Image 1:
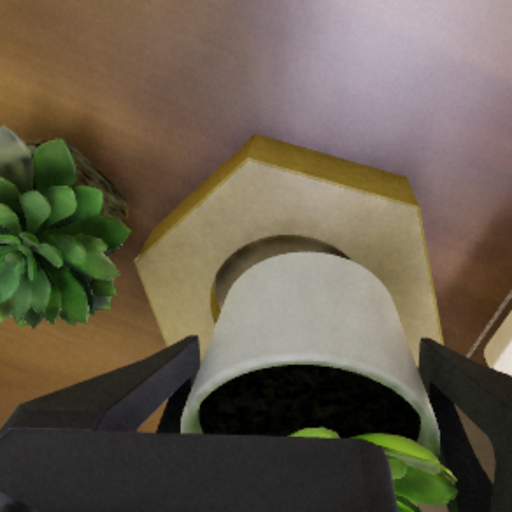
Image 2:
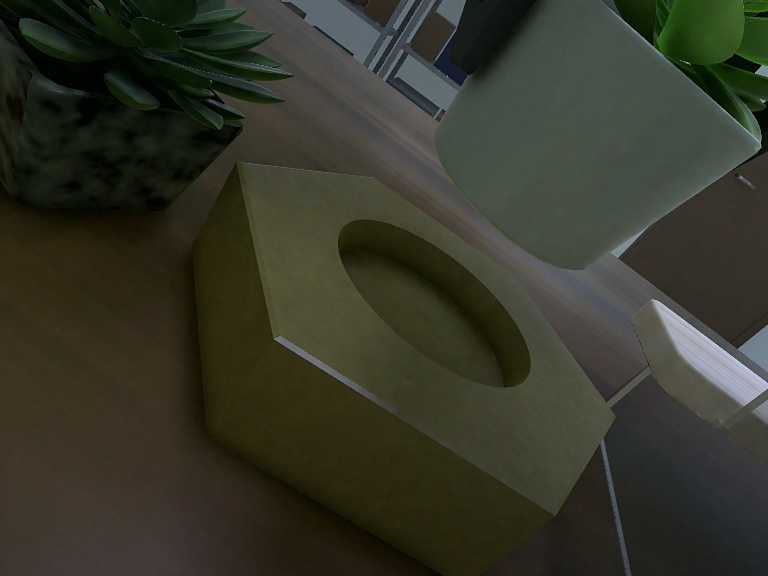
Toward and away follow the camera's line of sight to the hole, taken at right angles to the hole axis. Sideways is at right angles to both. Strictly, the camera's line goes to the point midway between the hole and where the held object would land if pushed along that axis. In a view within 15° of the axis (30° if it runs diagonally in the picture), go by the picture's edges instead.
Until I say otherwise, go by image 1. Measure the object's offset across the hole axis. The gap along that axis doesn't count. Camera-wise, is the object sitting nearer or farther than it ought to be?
nearer
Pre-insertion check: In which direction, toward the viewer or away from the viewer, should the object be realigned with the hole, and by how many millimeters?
Away from the viewer, 17.6 mm
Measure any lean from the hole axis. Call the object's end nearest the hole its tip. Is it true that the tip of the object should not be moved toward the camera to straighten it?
Yes
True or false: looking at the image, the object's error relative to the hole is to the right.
True
